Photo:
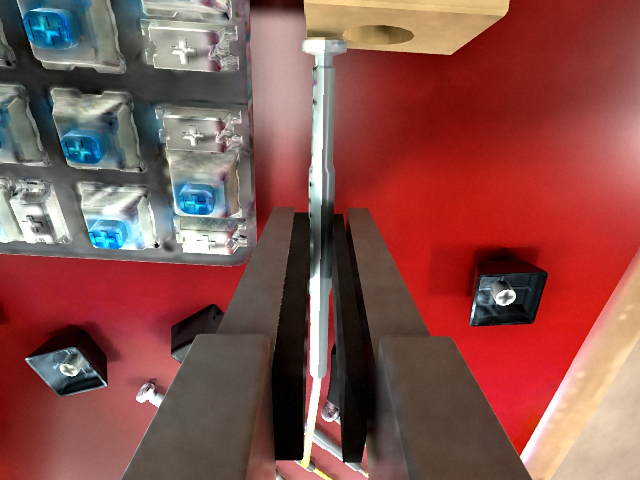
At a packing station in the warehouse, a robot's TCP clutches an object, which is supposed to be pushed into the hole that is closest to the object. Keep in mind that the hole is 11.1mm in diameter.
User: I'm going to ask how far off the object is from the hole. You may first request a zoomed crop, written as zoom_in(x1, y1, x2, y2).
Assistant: zoom_in(200, 0, 540, 340)
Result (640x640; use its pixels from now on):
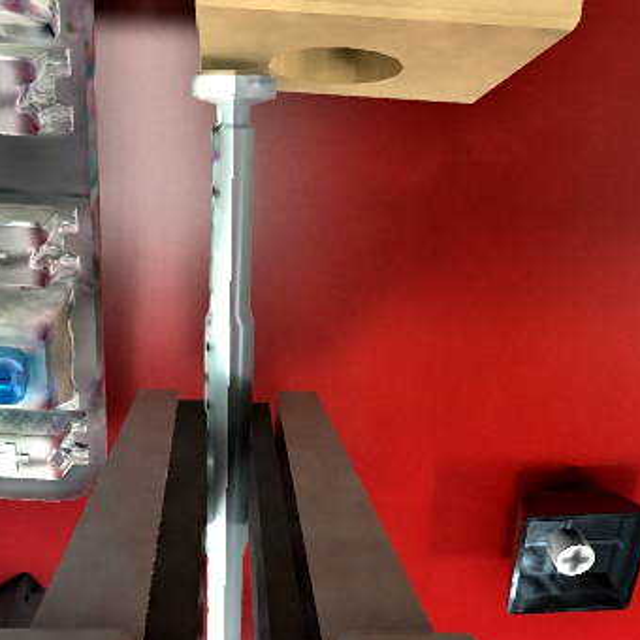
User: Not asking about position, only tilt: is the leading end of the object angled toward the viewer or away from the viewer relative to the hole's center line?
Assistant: Toward
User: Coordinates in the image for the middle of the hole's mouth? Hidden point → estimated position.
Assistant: (335, 67)
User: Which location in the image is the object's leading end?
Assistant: (234, 70)
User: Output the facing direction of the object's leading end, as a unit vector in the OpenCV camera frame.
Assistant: [0.03, -0.91, -0.40]
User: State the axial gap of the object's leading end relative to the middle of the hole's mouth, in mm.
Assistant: 0.7
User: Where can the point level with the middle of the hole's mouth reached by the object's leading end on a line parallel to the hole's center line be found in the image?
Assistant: (234, 61)
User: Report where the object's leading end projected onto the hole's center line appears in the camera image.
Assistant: (334, 75)
